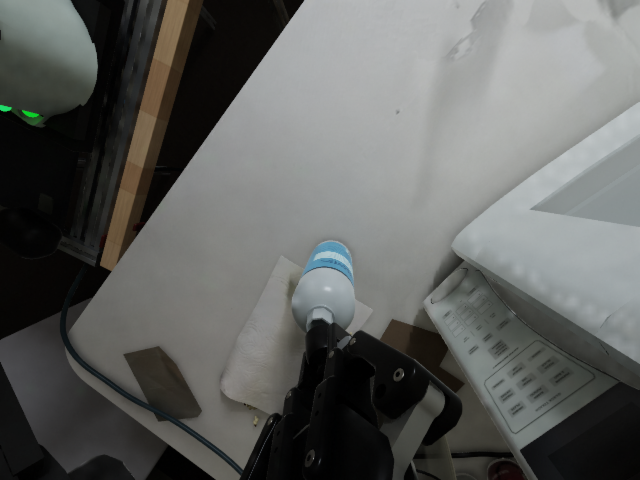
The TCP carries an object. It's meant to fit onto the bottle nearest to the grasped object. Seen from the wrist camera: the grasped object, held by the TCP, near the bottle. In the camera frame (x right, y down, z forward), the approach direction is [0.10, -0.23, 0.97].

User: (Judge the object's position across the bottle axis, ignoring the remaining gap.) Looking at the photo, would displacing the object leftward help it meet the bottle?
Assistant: Yes
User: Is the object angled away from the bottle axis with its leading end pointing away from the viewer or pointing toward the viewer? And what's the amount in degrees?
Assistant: 6 degrees toward
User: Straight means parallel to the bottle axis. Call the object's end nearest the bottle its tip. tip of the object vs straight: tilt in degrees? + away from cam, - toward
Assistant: -6°
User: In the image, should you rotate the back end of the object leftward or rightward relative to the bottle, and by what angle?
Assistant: Leftward, 14°
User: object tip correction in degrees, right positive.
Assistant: 14
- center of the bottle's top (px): [319, 329]
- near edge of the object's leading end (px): [324, 323]
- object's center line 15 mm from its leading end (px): [324, 352]
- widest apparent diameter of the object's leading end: 34 px
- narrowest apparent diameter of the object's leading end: 27 px
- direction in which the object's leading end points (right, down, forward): [-0.13, -0.36, 0.92]
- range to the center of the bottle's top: 22.2 cm
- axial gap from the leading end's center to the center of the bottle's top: 8.7 mm
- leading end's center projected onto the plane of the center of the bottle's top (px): [322, 331]
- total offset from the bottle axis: 3.4 mm
